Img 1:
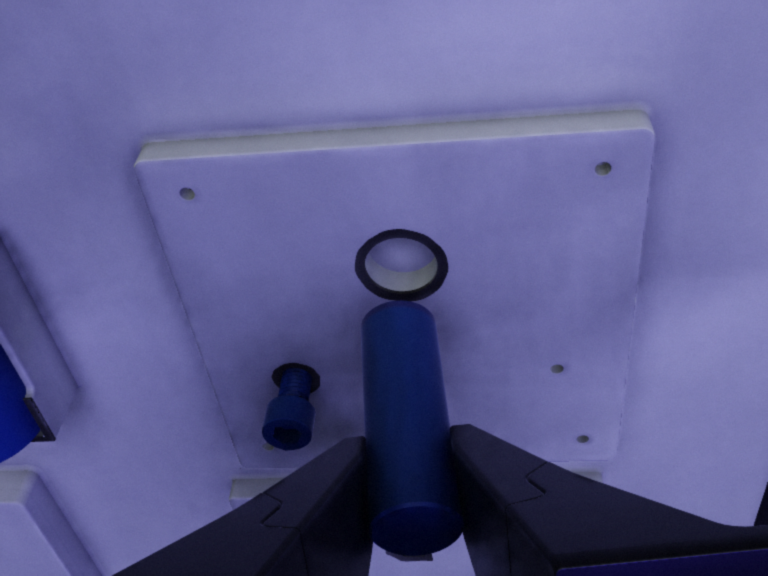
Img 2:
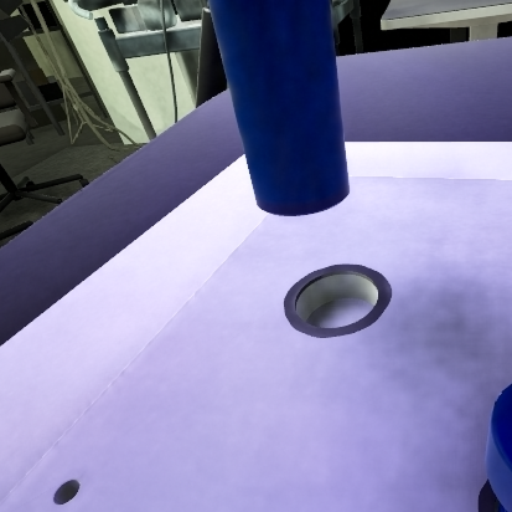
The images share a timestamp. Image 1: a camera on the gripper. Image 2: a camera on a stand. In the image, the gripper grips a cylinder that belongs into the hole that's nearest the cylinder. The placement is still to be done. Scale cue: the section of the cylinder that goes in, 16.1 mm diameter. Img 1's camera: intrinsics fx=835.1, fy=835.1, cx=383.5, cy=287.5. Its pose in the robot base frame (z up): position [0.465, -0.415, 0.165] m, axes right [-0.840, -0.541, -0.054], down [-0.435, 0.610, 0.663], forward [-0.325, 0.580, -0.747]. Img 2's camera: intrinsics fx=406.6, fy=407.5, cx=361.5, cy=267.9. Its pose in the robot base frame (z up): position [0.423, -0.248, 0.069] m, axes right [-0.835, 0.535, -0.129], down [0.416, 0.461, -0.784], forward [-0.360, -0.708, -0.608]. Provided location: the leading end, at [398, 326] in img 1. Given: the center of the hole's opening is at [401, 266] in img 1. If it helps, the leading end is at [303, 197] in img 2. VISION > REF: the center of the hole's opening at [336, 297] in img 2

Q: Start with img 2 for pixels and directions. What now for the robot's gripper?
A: Tilt the cylinder's tail end 3.4° left and 4.6° toward the camera, pivoting on its leading end. Shift the cylinder 1.6 mm right and 1.5 mm toward the camera. Then guide it straight in.
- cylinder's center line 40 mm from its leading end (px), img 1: [411, 484]
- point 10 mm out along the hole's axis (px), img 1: [399, 295]
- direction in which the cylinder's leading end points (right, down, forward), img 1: [-0.05, -0.66, 0.75]
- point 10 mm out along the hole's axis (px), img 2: [327, 257]
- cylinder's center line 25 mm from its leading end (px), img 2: [274, 29]
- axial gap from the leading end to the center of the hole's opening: 22.5 mm
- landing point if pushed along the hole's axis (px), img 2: [327, 294]
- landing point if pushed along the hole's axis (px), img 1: [402, 259]
